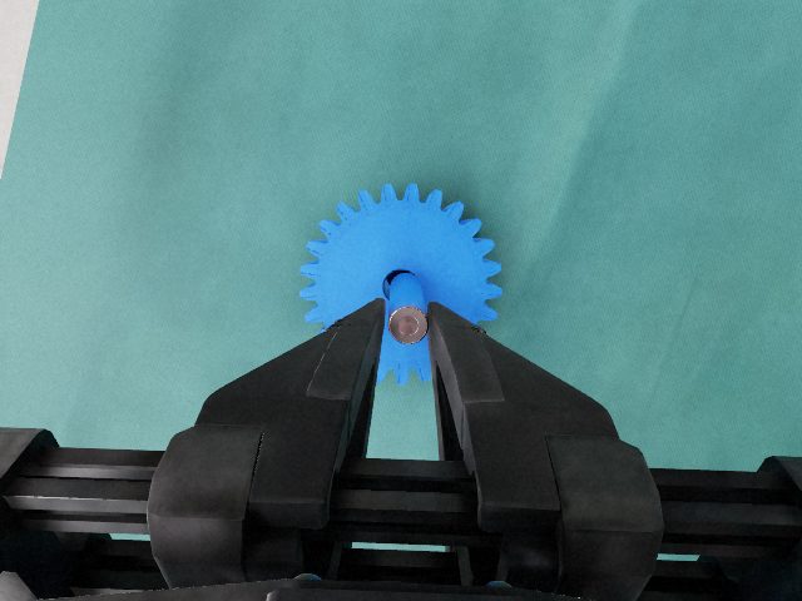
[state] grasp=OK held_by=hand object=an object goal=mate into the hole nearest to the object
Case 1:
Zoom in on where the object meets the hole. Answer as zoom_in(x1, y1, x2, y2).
zoom_in(360, 180, 490, 310)
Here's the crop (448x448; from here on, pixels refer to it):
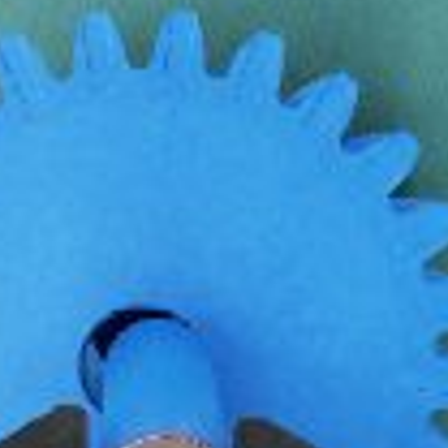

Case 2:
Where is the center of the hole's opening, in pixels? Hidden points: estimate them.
(142, 367)

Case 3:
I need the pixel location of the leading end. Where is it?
(157, 370)

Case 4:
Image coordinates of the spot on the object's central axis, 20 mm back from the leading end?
(160, 413)

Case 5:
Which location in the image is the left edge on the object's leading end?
(104, 370)

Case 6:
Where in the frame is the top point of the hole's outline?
(142, 308)

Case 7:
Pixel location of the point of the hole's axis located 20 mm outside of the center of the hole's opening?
(144, 390)

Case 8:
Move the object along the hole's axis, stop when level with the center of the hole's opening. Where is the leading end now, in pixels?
(156, 366)

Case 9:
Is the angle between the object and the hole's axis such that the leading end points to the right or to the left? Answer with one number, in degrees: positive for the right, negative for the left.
0

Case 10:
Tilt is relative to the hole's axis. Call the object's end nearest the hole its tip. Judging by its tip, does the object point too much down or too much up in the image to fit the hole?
up
